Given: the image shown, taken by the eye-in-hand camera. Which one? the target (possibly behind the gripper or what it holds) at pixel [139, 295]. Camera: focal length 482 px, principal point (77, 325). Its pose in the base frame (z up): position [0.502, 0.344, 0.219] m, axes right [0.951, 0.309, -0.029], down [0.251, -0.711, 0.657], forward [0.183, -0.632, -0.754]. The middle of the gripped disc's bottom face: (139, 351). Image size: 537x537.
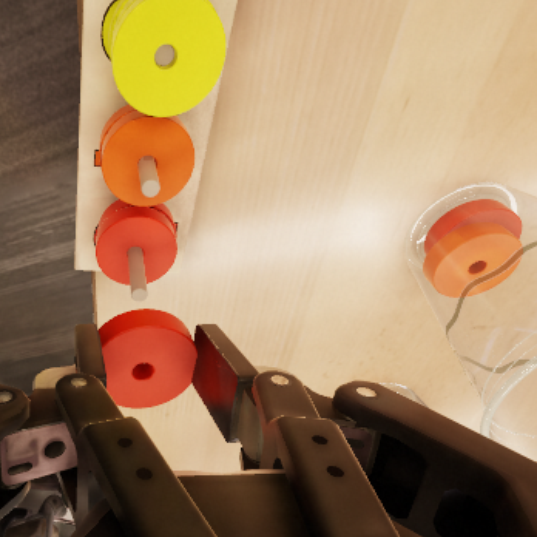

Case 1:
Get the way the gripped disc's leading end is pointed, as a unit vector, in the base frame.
[-0.06, -0.11, -0.99]

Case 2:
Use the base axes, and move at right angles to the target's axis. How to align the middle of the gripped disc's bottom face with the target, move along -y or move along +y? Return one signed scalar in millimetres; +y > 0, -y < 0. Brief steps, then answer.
Move right ≈ 2.1 mm, along [0.89, 0.46, 0.00]
Move farther from the camera ≈ 0.9 mm, along [0.46, -0.89, 0.00]
y: 2.1 × 0.46 + 0.9 × -0.89 = 0.2 mm
Answer: 0.2

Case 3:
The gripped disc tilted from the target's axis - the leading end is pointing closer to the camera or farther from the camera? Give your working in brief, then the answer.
Leading end at (139, 351)
10 mm back along its center line: (144, 370)
If it were straight, that would be at (141, 371)
The difference has a component of 1.5 px closer to the camera
At about 2.05 px/mm, that's 1.5 / 2.05 = 0.7 mm
Its tail end leans asin(0.7 / 10) = 4° that way, so its leading end points farther from the camera
Answer: Farther

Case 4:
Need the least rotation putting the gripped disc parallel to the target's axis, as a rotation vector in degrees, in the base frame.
[6, -3, 0]

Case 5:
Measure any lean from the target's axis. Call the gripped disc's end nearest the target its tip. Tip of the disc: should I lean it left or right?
Right.

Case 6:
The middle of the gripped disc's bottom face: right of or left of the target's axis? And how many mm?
2.1 mm left

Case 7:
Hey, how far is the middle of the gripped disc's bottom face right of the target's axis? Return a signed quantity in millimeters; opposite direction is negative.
-2.1

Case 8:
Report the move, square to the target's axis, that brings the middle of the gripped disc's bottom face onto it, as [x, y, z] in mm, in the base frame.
[2.3, 0.2, 0.0]
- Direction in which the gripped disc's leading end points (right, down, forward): [-0.06, -0.59, 0.81]
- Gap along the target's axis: 32.8 mm
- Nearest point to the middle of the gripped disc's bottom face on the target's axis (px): (145, 352)
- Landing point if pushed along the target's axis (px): (134, 294)
